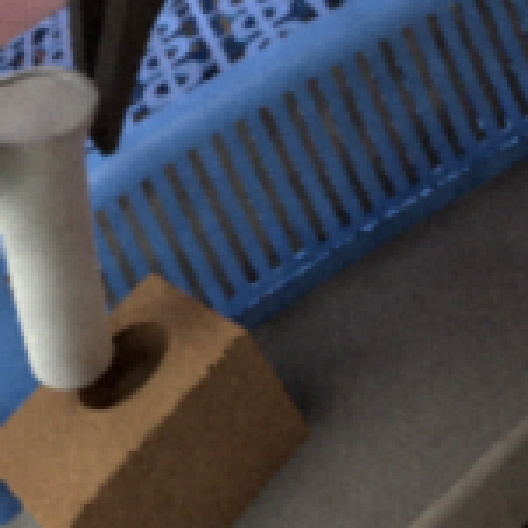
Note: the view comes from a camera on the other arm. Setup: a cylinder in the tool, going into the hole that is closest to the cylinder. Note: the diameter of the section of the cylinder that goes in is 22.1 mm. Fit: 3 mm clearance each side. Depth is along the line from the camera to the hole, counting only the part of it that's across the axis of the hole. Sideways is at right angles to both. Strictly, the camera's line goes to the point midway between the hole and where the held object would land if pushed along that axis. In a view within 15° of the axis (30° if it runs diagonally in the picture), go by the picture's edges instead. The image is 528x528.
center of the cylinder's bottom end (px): [72, 357]
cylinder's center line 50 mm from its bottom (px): [39, 172]
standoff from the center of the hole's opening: 6 mm
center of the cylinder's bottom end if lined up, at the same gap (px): [110, 345]
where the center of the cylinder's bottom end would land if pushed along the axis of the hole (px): [85, 375]
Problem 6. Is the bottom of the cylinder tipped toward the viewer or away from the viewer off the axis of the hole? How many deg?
away, 16 degrees
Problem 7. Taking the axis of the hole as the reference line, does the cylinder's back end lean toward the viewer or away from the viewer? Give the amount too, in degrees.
toward, 16 degrees
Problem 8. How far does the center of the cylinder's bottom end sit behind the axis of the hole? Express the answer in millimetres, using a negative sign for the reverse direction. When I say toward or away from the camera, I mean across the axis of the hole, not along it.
8
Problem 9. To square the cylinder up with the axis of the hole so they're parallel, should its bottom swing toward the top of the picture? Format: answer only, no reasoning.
yes
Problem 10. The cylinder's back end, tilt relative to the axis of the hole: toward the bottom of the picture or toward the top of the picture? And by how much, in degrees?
up, 19 degrees
